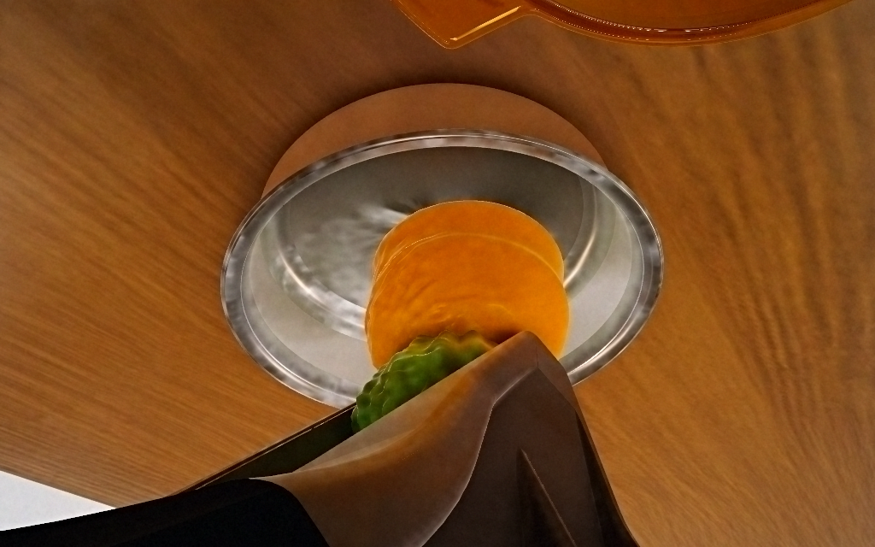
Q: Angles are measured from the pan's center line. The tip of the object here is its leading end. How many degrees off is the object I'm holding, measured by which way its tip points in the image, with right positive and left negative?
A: 5°
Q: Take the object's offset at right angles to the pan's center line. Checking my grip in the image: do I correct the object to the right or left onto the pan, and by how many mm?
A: Left, 5.5 mm
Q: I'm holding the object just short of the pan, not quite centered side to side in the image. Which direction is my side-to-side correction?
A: Leftward.
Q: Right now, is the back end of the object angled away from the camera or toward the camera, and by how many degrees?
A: Toward the camera, 6 degrees
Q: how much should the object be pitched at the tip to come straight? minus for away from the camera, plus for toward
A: +6°
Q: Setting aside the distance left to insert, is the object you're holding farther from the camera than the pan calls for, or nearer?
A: Nearer
